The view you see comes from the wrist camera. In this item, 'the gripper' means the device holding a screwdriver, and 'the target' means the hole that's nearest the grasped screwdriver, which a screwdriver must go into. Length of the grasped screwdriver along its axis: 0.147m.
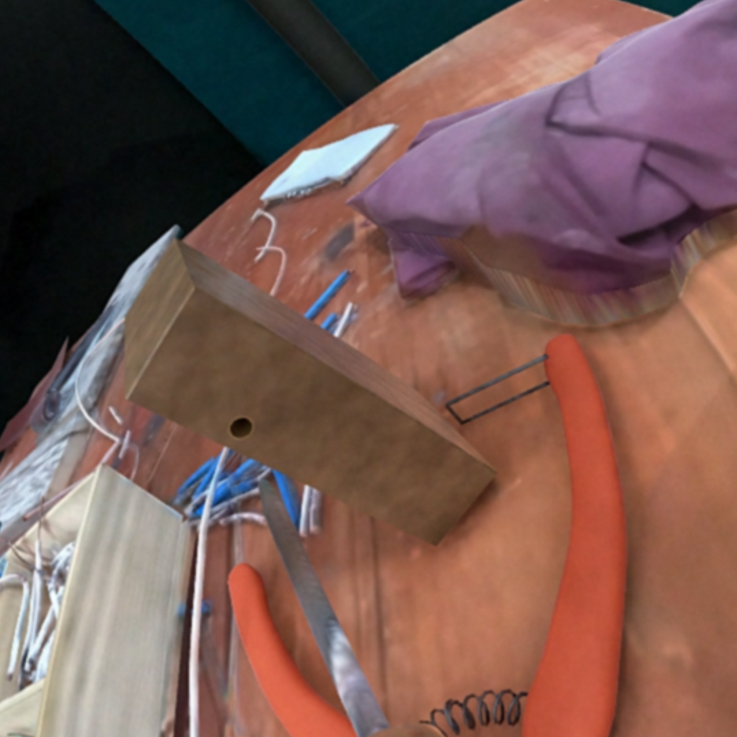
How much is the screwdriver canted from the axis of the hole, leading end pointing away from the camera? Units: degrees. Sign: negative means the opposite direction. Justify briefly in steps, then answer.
If it were straight, the screwdriver would be seen about 34° from end-on
It's seen about 33° from end-on
Its tail end leans 34 - 33 = 1° closer to the camera, so its leading end points farther from the camera
Answer: 1
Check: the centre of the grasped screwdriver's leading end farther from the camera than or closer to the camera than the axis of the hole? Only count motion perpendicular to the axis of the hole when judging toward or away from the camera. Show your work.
Leading end at (263,484), hole at (241,428)
Gap along the axis ≈ 22.4 mm
Pushed straight in, it lands at (243,433)
Its miss has a component of 6.5 px farther from the camera
Scale that way ≈ 3.82 px/mm
Offset = 6.5 / 3.82 = 1.7 mm
Answer: Farther
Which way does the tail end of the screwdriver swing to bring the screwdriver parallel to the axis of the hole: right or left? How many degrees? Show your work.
Leading end at (263,484)
50 mm back along its center line: (344,663)
If it were straight, that would be at (341,667)
The difference has a component of 4.2 px right
At about 7.05 px/mm, that's 4.2 / 7.05 = 0.6 mm
Its tail end leans asin(0.6 / 50) = 1° that way, so its leading end points left
Answer: 1° left
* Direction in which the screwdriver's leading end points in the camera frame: [-0.39, -0.55, 0.74]
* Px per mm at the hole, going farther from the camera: 3.8
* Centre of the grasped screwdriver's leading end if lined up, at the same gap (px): (261,477)
